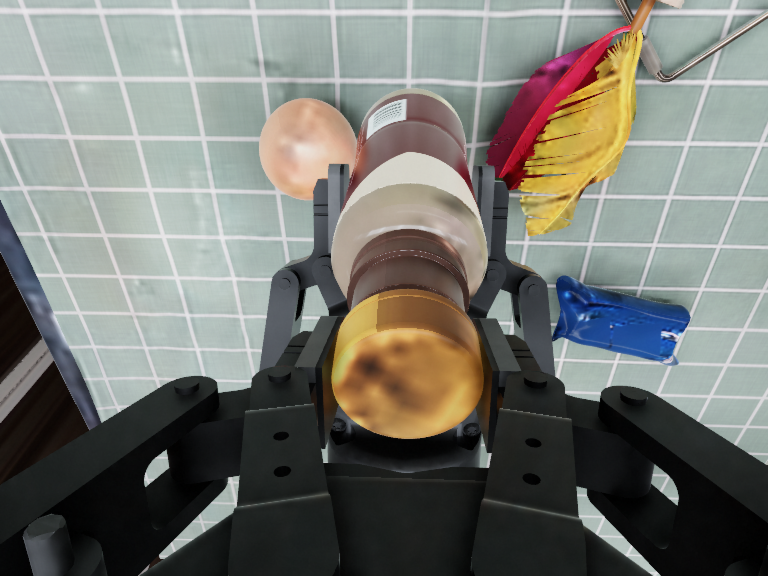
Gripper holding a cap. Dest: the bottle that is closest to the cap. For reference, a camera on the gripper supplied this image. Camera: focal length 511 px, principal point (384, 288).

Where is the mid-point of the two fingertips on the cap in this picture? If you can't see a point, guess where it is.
(407, 354)
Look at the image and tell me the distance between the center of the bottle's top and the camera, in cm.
14.9 cm
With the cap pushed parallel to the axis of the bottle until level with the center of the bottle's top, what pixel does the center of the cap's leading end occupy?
(407, 334)
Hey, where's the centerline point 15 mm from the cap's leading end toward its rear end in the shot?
(407, 384)
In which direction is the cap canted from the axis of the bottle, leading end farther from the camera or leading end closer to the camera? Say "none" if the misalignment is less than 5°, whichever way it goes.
none
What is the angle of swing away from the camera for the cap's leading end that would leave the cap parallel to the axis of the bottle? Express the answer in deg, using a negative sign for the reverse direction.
-2
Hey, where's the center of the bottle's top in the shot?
(407, 333)
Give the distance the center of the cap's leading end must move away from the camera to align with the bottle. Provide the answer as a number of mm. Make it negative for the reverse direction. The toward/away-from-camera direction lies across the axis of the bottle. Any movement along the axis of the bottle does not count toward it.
-0.4
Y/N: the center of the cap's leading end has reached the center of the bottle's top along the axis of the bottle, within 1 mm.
No
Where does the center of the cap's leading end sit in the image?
(407, 348)
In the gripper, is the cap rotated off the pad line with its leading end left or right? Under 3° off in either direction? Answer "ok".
ok
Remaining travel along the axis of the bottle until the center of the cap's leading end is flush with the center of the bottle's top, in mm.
6.1 mm
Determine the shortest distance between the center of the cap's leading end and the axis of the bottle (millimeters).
0.4 mm
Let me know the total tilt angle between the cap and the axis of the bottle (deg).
2°
